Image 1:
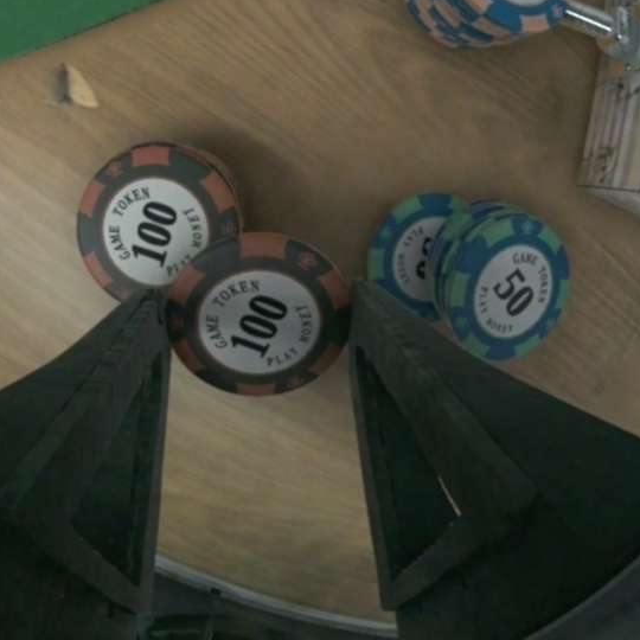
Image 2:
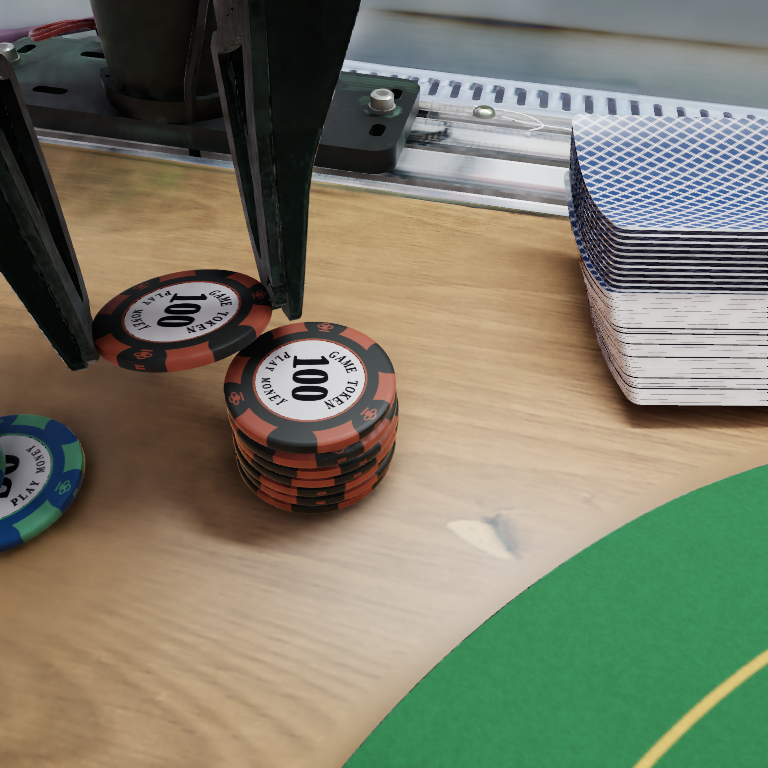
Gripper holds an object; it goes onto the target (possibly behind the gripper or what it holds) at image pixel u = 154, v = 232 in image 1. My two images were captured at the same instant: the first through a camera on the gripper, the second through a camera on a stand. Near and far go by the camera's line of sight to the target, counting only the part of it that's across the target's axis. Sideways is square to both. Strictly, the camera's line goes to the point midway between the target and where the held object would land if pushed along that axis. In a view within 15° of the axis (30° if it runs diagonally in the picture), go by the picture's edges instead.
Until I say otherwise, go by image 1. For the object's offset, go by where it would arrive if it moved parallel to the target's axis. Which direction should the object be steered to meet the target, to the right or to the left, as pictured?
It should be steered to the left.
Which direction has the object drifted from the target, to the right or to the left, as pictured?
It has drifted to the right.
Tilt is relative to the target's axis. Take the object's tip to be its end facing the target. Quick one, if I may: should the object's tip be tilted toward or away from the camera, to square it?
Away
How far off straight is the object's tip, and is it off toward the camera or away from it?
9°, toward the camera
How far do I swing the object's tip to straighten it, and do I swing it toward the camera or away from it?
9°, away from the camera
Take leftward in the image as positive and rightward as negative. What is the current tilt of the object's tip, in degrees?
5°
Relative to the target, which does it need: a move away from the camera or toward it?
toward
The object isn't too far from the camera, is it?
Yes, it is.
